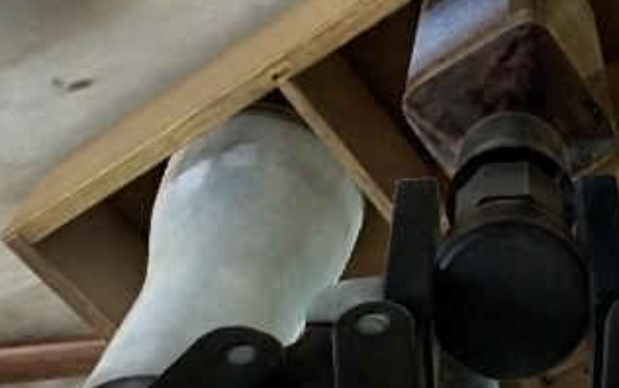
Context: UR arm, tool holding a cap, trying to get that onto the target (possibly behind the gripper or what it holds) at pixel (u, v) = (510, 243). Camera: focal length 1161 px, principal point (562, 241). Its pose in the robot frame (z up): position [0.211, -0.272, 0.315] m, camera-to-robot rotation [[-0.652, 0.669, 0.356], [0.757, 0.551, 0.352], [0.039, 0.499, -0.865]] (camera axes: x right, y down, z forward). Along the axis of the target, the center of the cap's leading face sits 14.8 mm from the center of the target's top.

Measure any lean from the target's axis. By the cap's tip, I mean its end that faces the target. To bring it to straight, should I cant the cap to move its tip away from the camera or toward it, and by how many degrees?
Tip toward the camera, 16°
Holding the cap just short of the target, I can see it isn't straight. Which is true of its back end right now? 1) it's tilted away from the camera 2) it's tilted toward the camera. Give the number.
2
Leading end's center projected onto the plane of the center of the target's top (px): (509, 232)
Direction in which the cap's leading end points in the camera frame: [-0.06, -0.25, 0.97]
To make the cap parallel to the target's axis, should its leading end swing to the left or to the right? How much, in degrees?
Right, 1°
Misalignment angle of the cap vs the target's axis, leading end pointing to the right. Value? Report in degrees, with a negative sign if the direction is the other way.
-1
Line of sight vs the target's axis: 30°
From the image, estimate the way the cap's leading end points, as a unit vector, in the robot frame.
[0.22, 0.16, -0.96]
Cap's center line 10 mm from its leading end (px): (510, 289)
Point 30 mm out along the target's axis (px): (510, 334)
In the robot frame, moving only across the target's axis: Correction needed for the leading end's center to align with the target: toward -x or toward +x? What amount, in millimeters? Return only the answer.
+x, 1.8 mm
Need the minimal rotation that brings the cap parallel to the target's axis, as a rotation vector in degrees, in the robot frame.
[-9, 13, 0]
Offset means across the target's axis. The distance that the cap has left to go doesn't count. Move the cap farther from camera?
Yes
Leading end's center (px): (509, 273)
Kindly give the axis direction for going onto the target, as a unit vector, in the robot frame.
[0.00, 0.00, -1.00]
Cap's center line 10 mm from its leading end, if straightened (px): (509, 304)
